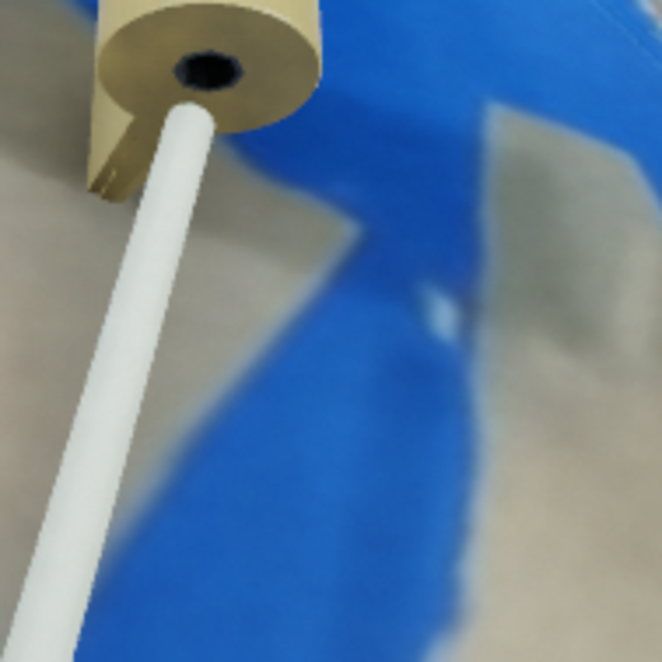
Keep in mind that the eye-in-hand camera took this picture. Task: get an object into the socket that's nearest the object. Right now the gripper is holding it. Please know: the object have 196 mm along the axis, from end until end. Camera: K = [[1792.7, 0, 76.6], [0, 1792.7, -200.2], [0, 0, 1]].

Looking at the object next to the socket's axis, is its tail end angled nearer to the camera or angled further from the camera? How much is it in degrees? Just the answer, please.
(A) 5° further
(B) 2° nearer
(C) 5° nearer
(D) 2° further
C
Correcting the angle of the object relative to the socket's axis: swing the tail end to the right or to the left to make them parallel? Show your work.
Leading end at (192, 114)
50 mm back along its center line: (99, 441)
If it were straight, that would be at (189, 471)
The difference has a component of 89.7 px to the left
At about 8.57 px/mm, that's 89.7 / 8.57 = 10.5 mm
Its tail end leans asin(10.5 / 50) = 12° that way, so its leading end points to the right
So: right
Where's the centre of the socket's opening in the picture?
(208, 71)
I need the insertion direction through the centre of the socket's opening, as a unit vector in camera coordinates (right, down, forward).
[0.05, -0.71, 0.70]
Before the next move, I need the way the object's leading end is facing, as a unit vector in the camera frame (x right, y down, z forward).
[0.26, -0.63, 0.73]
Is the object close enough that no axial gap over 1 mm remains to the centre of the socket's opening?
no
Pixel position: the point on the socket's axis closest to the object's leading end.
(208, 114)
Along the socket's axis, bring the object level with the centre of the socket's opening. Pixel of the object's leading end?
(193, 71)
